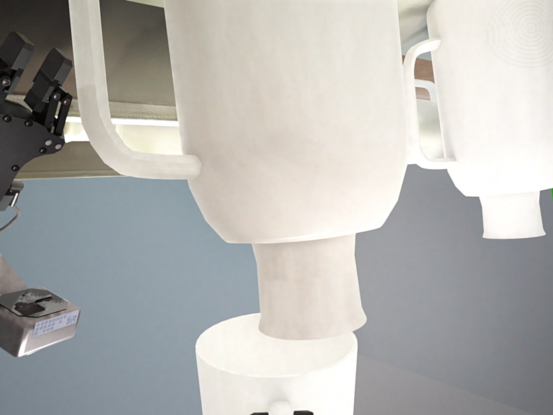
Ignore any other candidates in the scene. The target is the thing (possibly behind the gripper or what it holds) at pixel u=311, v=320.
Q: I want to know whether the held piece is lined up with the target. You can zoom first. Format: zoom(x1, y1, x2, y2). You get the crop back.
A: zoom(90, 95, 410, 415)
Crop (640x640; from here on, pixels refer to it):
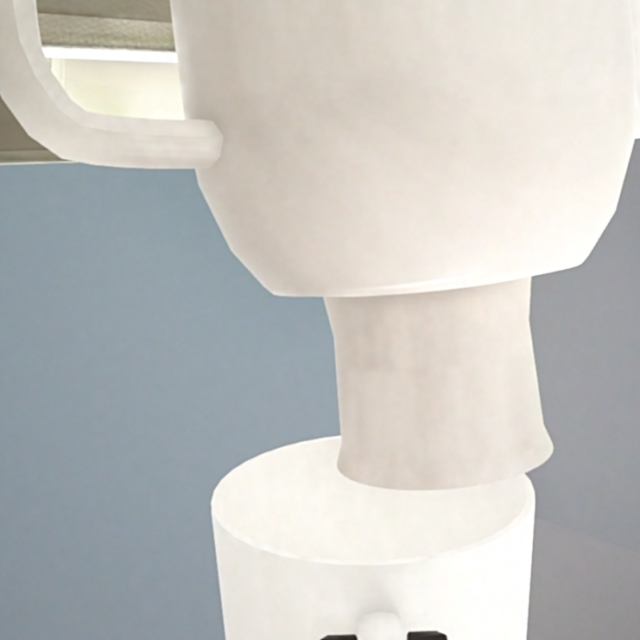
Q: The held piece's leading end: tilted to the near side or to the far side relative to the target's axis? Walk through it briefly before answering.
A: Leading end at [373, 485]
30 mm back along its center line: [375, 587]
If it were straight, that would be at [383, 589]
The difference has a component of 2.8 px to the far side
At about 1.67 px/mm, that's 2.8 / 1.67 = 1.7 mm
Its rear end leans asin(1.7 / 30) = 3° that way, so its leading end points to the near side
Answer: Near side
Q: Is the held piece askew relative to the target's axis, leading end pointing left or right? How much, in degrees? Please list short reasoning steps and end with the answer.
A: Leading end at [373, 485]
30 mm back along its center line: [375, 587]
If it were straight, that would be at [383, 589]
The difference has a component of 8.6 px left
At about 3.46 px/mm, that's 8.6 / 3.46 = 2.5 mm
Its rear end leans asin(2.5 / 30) = 5° that way, so its leading end points right
Answer: Right, 5°
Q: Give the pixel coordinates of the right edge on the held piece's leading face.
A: [531, 482]
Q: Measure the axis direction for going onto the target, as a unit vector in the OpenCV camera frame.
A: [-0.10, -0.99, 0.01]
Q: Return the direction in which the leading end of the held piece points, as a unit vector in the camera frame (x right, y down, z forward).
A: [-0.02, -1.00, -0.05]
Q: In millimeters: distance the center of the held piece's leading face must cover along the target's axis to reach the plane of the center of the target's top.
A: 7.4 mm
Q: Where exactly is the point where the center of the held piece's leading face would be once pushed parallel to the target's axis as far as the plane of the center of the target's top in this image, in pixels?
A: [370, 460]
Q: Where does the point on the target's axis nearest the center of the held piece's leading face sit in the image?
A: [445, 477]
